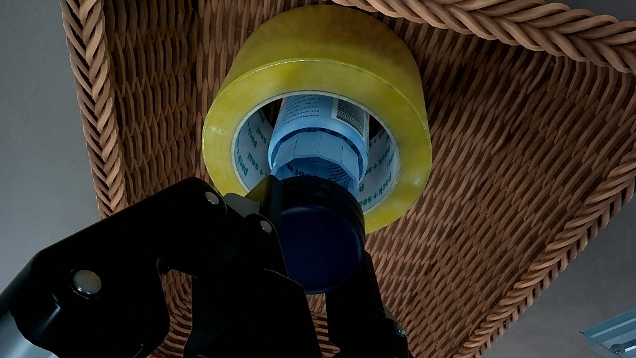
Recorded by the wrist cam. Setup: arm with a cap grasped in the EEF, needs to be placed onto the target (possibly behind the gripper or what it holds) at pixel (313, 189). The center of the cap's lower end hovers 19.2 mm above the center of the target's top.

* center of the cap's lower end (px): (308, 221)
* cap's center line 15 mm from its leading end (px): (304, 246)
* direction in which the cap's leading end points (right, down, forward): [0.08, -0.54, 0.84]
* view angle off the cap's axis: 38 degrees
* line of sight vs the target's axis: 43 degrees
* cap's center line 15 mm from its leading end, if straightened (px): (304, 250)
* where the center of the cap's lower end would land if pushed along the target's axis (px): (313, 189)
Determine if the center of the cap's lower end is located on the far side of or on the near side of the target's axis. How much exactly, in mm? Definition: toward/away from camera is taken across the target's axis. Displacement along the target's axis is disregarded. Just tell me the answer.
0.1 mm to the far side
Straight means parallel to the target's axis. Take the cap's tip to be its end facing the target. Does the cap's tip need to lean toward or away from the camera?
It needs to lean toward the camera.
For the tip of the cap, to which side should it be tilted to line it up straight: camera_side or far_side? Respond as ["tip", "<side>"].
["tip", "camera_side"]
